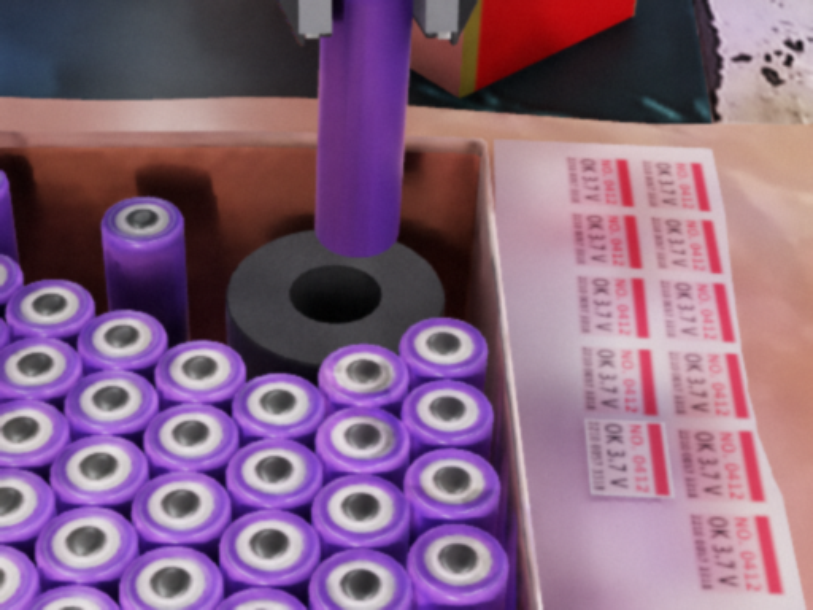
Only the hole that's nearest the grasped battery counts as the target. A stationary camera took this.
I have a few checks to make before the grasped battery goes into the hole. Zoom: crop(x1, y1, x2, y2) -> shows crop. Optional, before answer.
crop(180, 0, 640, 460)
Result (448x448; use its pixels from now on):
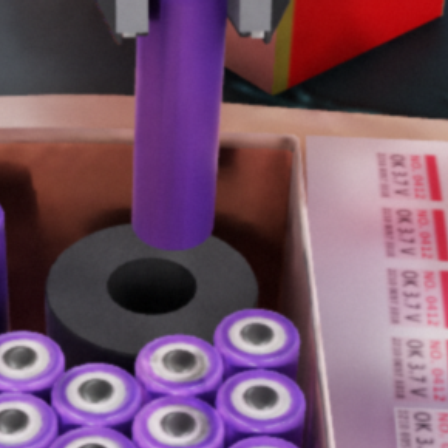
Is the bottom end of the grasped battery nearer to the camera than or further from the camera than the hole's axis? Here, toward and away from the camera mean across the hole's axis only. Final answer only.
Nearer
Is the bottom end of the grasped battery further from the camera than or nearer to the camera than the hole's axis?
Nearer
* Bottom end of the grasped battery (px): (172, 228)
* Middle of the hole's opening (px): (151, 285)
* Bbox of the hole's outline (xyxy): [107, 257, 196, 314]
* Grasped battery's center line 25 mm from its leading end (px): (176, 133)
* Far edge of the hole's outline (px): (152, 257)
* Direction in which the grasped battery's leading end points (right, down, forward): [-0.06, 0.78, 0.63]
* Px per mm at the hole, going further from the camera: 2.8
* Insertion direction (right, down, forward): [-0.04, 0.77, 0.64]
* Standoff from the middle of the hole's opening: 18 mm
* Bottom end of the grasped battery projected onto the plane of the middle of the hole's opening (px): (170, 291)
